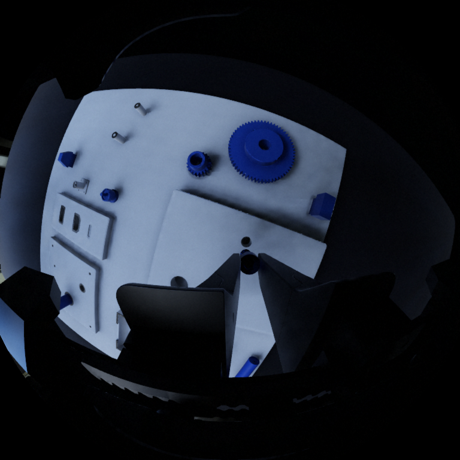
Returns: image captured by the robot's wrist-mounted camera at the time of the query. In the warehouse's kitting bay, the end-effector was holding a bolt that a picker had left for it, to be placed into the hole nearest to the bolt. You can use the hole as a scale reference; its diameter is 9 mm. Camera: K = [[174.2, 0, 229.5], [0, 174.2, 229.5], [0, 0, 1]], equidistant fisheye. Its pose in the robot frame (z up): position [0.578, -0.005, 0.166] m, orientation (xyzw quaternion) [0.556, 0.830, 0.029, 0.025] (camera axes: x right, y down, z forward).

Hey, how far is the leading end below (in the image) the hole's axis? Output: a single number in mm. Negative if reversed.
6.9
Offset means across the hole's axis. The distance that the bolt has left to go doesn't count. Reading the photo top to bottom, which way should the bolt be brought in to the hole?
Toward the top
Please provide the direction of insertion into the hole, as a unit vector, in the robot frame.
[0.00, 0.00, -1.00]
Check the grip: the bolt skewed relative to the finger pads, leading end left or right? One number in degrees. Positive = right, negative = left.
0
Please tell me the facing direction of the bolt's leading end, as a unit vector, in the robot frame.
[0.00, -0.01, -1.00]
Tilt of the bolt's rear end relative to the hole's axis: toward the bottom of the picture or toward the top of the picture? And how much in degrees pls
0 degrees
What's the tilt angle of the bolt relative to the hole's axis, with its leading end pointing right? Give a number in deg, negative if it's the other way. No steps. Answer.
-1
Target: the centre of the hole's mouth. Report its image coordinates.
(246, 241)
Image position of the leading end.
(245, 254)
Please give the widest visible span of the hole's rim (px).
11 px
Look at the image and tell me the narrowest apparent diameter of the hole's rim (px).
10 px
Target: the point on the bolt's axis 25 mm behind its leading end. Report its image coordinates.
(249, 263)
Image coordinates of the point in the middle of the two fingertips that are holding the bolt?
(246, 261)
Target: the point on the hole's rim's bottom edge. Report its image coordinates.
(246, 247)
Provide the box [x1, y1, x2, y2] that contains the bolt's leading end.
[240, 249, 251, 259]
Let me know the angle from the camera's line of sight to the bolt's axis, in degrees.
14 degrees
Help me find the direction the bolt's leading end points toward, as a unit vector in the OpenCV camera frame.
[0.00, -0.08, 1.00]
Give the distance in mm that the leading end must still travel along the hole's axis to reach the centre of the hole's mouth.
Unclear when looking along the axis: probably 6 to 22 mm. A side view would settle it.
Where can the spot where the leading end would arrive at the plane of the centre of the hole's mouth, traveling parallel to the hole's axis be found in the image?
(243, 249)
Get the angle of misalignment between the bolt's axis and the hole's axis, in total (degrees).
1 degree
